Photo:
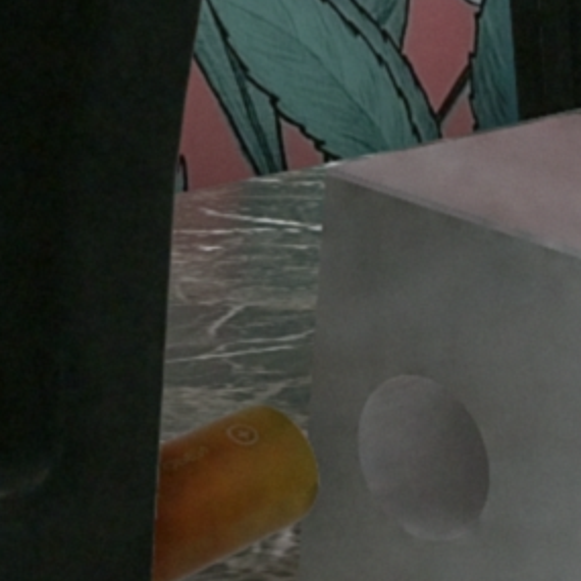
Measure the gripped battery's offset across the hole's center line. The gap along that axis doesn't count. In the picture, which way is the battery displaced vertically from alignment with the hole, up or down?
Up
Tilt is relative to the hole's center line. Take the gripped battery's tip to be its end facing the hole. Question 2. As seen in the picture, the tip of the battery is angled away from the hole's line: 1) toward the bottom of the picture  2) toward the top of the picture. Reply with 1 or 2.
2
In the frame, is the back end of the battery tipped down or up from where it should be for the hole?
down
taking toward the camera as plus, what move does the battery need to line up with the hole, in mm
+1 mm
